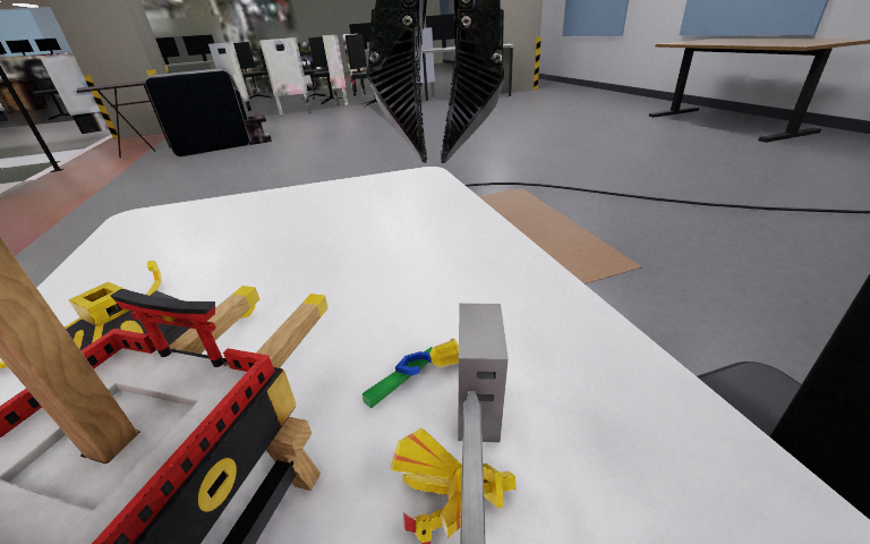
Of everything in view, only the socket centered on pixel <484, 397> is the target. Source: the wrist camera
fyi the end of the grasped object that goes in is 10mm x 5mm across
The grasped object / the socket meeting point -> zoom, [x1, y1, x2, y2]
[430, 350, 550, 470]
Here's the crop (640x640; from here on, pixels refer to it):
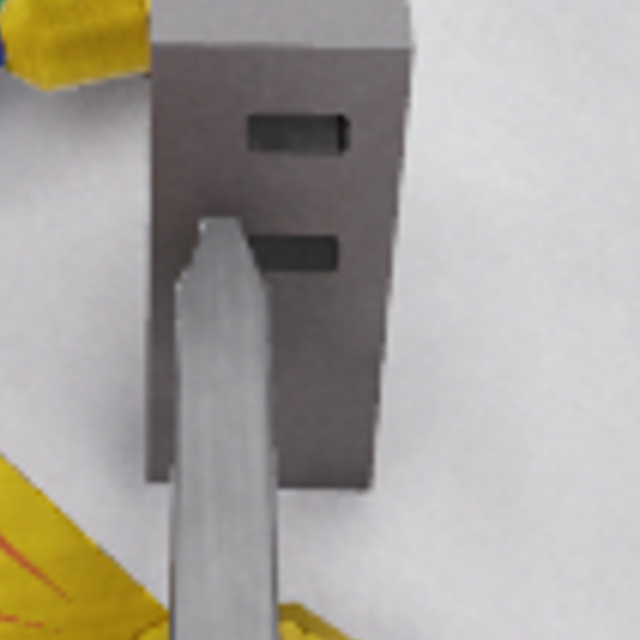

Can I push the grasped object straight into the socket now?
No. Tilt the grasped object's rear end 9° to the far side, pivoting on its leading end. Shift the grasped object 8 mm right and 5 mm to the far side. Then push it straight in.

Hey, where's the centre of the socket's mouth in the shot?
(290, 253)

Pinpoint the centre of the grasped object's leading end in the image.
(222, 230)

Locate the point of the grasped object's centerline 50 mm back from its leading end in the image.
(224, 593)

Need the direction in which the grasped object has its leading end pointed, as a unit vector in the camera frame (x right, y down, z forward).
[0.08, -0.38, 0.92]

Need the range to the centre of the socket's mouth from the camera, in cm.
25.5 cm

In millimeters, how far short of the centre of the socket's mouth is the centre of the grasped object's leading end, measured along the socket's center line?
1 mm

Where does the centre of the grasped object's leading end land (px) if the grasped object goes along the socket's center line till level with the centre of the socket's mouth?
(222, 222)

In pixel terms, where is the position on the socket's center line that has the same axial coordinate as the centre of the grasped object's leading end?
(290, 261)

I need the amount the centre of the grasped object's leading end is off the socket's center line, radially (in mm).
9 mm
